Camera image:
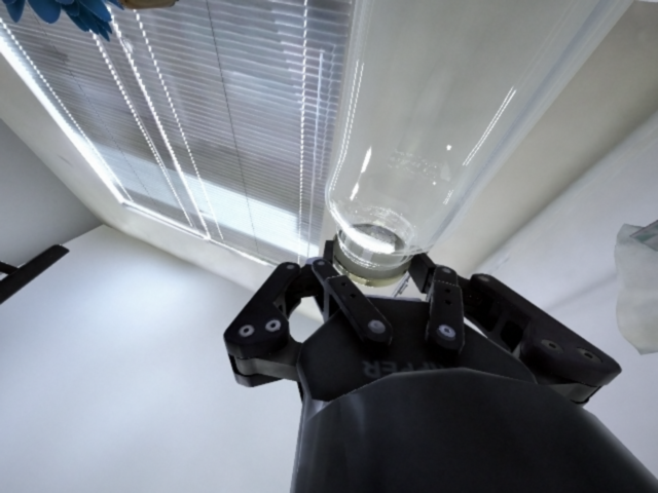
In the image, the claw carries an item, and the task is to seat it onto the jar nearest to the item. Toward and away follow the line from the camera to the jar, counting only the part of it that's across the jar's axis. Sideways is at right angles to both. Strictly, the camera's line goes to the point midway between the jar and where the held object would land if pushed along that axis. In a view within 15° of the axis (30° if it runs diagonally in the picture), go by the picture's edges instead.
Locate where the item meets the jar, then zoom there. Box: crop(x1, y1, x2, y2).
crop(310, 170, 450, 310)
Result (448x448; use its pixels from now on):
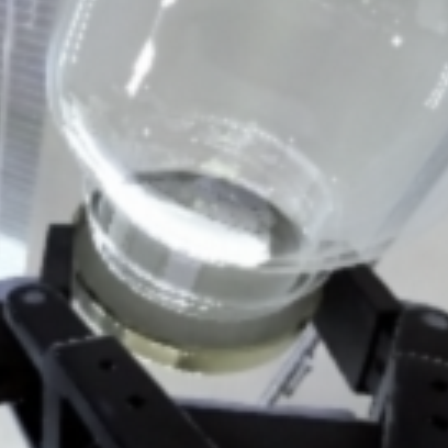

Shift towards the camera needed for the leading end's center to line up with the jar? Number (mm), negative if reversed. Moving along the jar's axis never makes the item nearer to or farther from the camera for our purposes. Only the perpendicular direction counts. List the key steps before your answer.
Leading end at (194, 247), jar at (198, 230)
Gap along the axis ≈ 6.1 mm
Pushed straight on, it lands at (201, 231)
Its miss has a component of 0.2 px nearer to the camera
Scale that way ≈ 2.62 px/mm
Offset = 0.2 / 2.62 = 0.1 mm
Answer: -0.1

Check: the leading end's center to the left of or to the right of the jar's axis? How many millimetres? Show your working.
Leading end at (194, 247), jar at (198, 230)
Gap along the axis ≈ 6.1 mm
Pushed straight on, it lands at (201, 231)
Its miss has a component of 2.9 px to the right
Scale that way ≈ 4.0 px/mm
Offset = 2.9 / 4.0 = 0.7 mm
Answer: 0.7 mm right

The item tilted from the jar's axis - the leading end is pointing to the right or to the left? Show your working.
Leading end at (194, 247)
10 mm back along its center line: (186, 273)
If it were straight, that would be at (184, 272)
The difference has a component of 2.4 px to the right
At about 3.72 px/mm, that's 2.4 / 3.72 = 0.6 mm
Its rear end leans asin(0.6 / 10) = 3° that way, so its leading end points to the left
Answer: left

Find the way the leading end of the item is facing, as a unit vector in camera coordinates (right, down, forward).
[0.07, -0.70, -0.71]

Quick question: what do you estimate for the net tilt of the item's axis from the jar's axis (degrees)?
4
